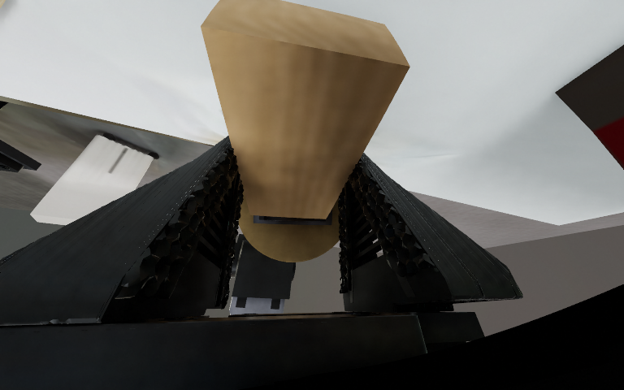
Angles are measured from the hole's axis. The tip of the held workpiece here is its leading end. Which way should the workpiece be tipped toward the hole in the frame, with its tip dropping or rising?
rising

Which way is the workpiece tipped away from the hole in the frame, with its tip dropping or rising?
dropping

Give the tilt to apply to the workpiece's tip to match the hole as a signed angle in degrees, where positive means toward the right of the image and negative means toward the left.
+13°

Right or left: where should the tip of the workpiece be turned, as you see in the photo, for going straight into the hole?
right

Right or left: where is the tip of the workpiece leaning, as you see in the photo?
left
